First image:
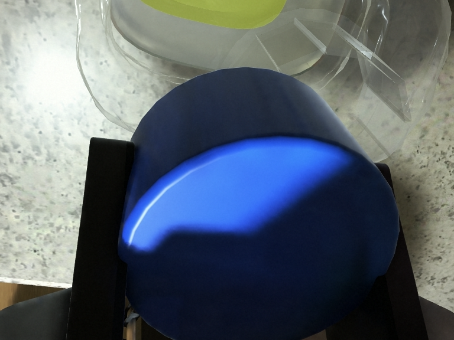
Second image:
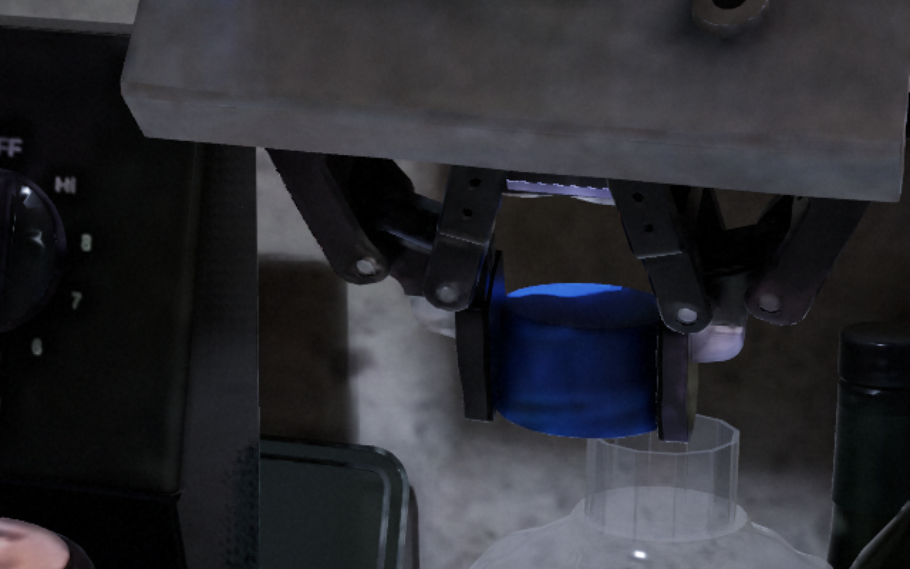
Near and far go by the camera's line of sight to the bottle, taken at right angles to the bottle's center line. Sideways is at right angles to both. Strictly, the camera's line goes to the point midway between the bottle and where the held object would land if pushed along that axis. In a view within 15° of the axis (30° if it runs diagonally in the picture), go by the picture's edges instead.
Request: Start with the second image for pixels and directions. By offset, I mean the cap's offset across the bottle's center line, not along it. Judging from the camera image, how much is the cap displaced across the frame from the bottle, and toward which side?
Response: 18.8 mm toward the left

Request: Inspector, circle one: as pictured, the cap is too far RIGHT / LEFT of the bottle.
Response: Left

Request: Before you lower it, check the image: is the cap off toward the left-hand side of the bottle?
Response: Yes

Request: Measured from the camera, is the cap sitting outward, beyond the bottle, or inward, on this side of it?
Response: Inward

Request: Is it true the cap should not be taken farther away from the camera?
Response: No

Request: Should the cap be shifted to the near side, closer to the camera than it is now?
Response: No
